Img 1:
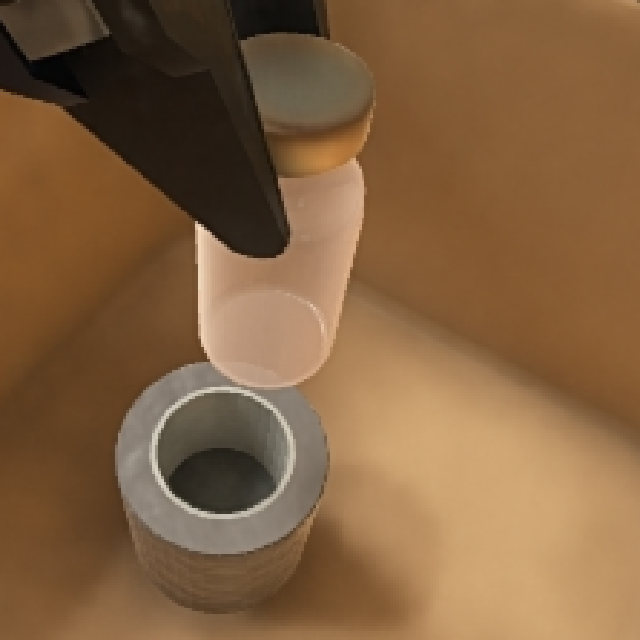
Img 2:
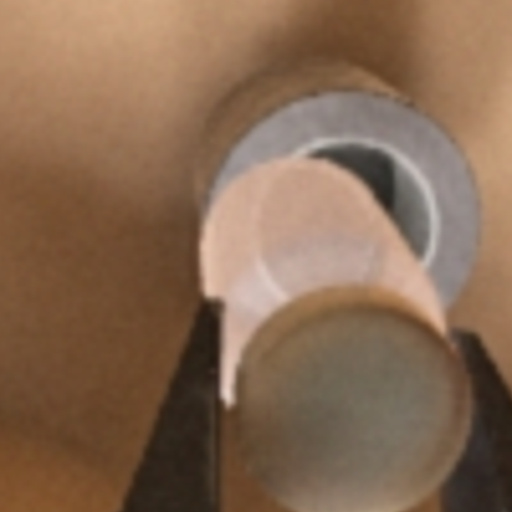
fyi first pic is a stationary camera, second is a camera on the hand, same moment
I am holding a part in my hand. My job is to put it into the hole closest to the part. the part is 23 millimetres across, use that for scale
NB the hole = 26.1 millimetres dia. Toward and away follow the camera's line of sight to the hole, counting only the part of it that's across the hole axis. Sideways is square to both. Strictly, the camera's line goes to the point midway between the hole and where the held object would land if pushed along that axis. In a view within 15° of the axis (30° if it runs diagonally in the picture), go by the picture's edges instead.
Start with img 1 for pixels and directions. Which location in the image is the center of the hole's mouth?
[223, 449]
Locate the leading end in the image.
[266, 335]
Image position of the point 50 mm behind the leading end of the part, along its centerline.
[291, 91]
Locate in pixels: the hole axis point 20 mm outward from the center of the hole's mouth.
[225, 399]
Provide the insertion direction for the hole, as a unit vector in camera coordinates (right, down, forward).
[-0.05, 0.57, 0.82]
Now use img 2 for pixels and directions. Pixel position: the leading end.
[294, 244]
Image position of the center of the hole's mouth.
[344, 230]
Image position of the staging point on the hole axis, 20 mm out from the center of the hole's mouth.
[368, 269]
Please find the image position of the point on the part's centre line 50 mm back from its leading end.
[353, 411]
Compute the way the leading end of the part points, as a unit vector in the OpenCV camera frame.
[-0.11, -0.29, 0.95]
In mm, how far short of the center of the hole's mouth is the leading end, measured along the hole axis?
26 mm
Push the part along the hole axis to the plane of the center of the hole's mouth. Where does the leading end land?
[274, 197]
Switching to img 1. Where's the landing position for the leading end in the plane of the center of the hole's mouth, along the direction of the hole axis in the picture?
[257, 407]
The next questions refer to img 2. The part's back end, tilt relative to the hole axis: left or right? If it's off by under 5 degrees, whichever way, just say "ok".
ok
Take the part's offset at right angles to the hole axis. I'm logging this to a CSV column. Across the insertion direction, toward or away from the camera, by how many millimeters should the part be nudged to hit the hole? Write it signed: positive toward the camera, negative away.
-9
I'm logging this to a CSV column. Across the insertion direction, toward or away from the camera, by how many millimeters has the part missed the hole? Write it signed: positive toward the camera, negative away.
9
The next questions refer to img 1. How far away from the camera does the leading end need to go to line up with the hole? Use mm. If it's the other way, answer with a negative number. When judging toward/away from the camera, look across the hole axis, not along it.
-10
